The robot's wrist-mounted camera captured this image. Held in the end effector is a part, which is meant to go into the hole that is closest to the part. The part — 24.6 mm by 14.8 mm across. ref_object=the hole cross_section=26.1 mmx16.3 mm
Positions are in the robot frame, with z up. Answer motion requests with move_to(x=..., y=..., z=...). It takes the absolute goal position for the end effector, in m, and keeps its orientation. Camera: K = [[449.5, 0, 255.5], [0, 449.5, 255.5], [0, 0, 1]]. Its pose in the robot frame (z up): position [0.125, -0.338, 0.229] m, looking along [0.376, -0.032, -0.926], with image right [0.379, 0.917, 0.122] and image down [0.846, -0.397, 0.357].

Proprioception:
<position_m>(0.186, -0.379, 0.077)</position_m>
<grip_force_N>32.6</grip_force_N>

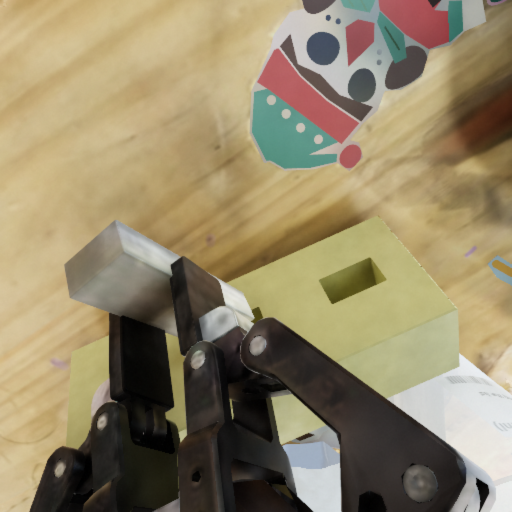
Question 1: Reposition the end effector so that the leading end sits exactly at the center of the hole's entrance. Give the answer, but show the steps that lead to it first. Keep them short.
Now at (0.186, -0.379, 0.077)
Move by (0.007, 0.002, -0.001)
x: 0.186 + 0.007 = 0.193
y: -0.379 + 0.002 = -0.377
z: 0.077 - 0.001 = 0.076
Answer: move_to(x=0.193, y=-0.377, z=0.076)
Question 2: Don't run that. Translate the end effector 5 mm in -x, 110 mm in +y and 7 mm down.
move_to(x=0.181, y=-0.269, z=0.070)
